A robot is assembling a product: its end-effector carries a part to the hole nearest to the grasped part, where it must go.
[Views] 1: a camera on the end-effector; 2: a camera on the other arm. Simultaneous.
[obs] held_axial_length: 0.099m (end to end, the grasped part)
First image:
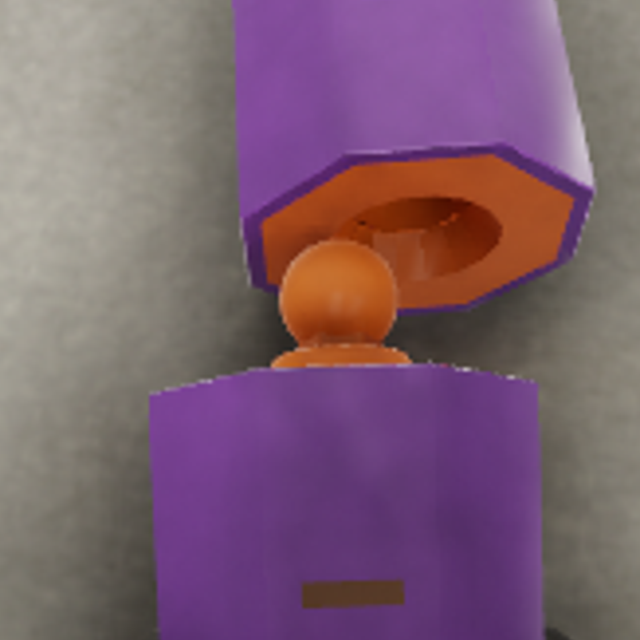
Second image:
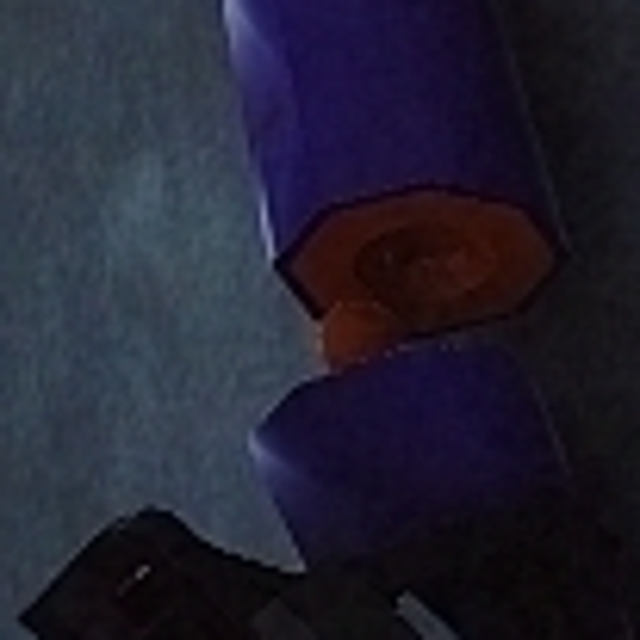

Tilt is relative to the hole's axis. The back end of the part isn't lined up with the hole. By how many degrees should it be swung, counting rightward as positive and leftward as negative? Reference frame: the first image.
+3.7°
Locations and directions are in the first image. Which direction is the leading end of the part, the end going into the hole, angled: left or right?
right
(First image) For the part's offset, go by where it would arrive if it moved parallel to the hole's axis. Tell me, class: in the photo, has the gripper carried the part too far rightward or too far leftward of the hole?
It has carried it too far leftward.
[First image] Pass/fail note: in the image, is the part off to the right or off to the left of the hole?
Off to the left
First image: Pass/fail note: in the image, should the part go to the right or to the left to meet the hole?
To the right
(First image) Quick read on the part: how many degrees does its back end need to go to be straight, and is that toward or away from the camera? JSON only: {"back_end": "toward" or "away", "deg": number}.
{"back_end": "toward", "deg": 11.6}
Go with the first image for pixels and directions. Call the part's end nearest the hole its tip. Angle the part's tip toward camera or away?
away
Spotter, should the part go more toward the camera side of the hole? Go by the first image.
No
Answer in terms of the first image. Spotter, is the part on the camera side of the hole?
Yes
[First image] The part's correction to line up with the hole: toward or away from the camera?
Away
